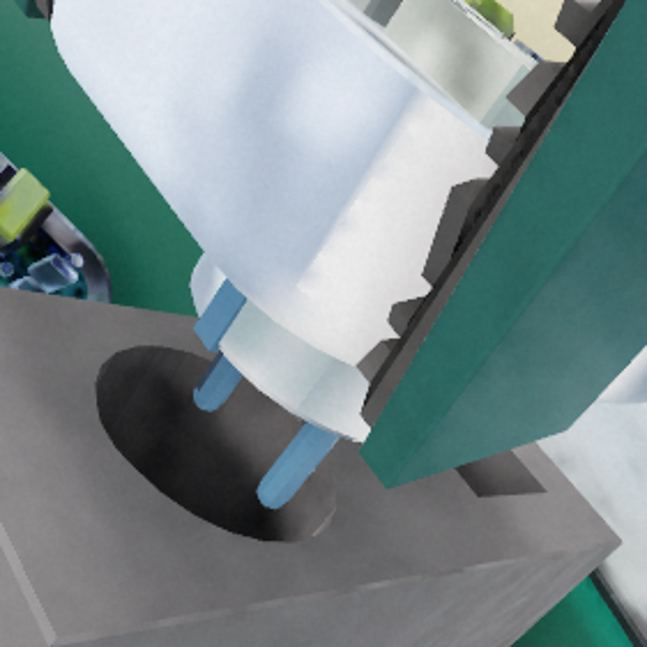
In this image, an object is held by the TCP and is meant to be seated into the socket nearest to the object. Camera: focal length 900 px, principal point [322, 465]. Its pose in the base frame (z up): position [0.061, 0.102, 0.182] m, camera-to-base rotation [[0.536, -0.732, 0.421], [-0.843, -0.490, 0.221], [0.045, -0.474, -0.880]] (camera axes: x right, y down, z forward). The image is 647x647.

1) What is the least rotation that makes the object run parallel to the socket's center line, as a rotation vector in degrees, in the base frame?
[0, 0, 0]
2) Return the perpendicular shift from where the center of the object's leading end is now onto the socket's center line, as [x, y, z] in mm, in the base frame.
[2.8, 3.1, -1.2]
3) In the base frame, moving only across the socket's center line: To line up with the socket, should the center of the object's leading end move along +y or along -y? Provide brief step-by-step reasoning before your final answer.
Move right ≈ -2.4 mm, along [0.05, -0.94, -0.32]
Move farther from the camera ≈ 3.6 mm, along [0.80, 0.23, -0.55]
y: -2.4 × -0.94 + 3.6 × 0.23 = 3.1 mm
Final answer: +y
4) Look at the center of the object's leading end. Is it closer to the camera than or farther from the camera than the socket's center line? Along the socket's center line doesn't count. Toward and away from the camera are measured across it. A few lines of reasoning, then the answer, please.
Leading end at [232, 452], socket at [223, 437]
Gap along the axis ≈ 1.1 mm
Pushed straight in, it lands at [229, 458]
Its miss has a component of 13.1 px closer to the camera
Scale that way ≈ 3.59 px/mm
Offset = 13.1 / 3.59 = 3.6 mm
Final answer: closer
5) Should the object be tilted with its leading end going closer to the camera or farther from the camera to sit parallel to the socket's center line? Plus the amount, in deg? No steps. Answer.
0 deg
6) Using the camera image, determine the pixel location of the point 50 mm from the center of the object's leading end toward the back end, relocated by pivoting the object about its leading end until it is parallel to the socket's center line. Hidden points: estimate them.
[449, 153]
